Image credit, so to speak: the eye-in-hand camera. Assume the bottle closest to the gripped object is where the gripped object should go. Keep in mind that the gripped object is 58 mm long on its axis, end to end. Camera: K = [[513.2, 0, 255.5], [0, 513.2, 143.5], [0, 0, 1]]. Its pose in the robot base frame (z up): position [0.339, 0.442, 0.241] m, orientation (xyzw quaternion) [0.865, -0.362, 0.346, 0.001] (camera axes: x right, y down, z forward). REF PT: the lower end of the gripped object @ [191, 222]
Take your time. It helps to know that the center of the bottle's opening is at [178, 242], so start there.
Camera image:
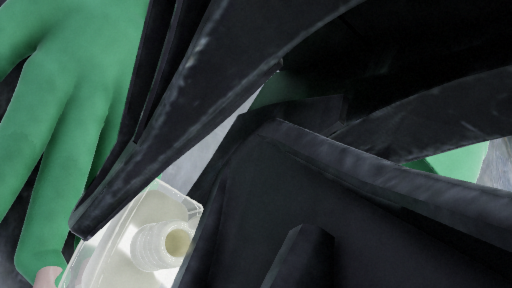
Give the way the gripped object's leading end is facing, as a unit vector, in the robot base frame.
[0.16, 0.01, -0.99]
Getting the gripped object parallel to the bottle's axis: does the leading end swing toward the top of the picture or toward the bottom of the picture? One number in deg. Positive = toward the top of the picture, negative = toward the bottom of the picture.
-5
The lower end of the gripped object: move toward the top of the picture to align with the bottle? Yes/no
no
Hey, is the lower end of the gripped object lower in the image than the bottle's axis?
no
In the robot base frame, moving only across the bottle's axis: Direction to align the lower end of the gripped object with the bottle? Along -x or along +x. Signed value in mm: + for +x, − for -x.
-2.0
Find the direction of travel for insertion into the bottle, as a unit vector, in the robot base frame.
[0.00, 0.00, -1.00]
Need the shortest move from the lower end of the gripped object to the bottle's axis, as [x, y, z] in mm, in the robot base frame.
[-2.0, -3.1, 0.0]
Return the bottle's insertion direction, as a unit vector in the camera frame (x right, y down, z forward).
[-0.60, 0.25, 0.76]
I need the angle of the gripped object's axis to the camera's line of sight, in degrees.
24
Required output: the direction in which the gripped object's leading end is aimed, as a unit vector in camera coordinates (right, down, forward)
[-0.52, 0.14, 0.84]
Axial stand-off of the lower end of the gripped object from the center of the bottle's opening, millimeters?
8.2 mm
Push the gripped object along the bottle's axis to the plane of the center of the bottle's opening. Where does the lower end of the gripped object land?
[174, 227]
